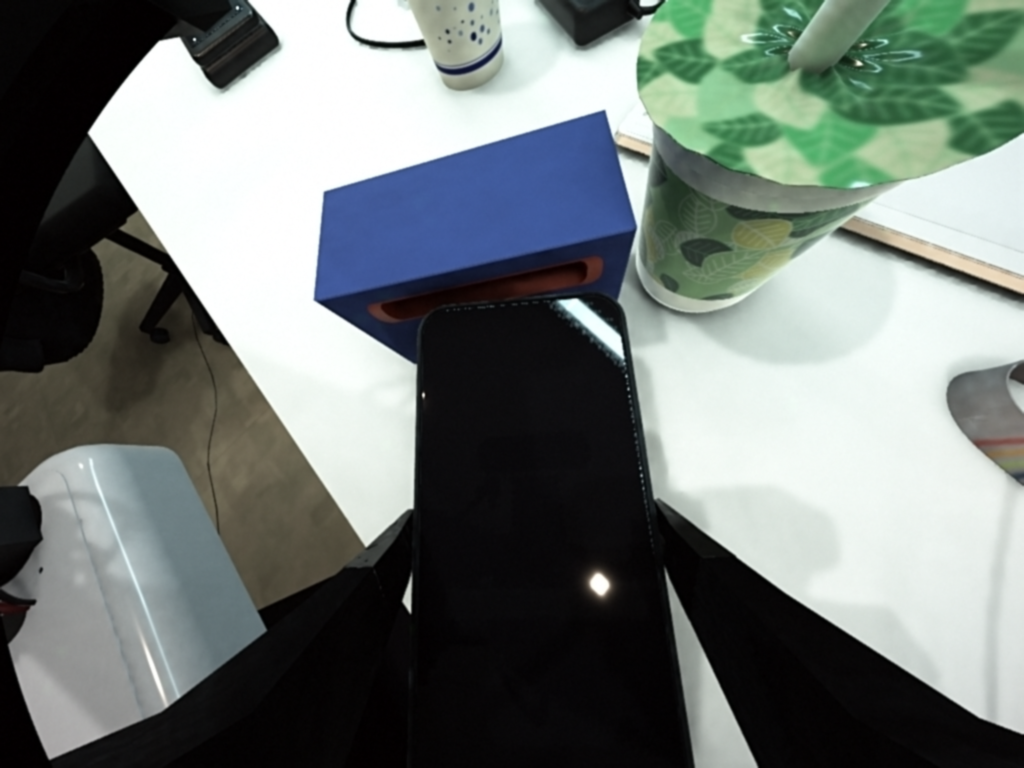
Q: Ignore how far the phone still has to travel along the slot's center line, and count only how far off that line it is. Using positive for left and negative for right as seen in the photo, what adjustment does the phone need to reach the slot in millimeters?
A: +14 mm
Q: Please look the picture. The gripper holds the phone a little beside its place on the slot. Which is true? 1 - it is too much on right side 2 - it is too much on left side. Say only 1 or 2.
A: 1
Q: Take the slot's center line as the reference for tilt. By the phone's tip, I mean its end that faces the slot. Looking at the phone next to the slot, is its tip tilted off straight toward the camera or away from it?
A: Its tip is tilted off toward the camera.
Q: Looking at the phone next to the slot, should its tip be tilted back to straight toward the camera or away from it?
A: Its tip should be tilted back away from the camera.
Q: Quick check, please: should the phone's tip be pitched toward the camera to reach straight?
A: No
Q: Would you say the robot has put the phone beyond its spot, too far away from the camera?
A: Yes
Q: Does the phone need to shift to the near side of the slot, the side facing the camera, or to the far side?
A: near
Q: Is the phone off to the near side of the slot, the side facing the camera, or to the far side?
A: far
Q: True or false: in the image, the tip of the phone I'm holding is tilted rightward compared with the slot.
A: True
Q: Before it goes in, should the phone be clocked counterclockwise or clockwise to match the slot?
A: counterclockwise
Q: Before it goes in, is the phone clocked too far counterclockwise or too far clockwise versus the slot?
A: clockwise
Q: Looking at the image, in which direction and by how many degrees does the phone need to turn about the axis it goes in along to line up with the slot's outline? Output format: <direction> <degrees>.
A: counterclockwise 6
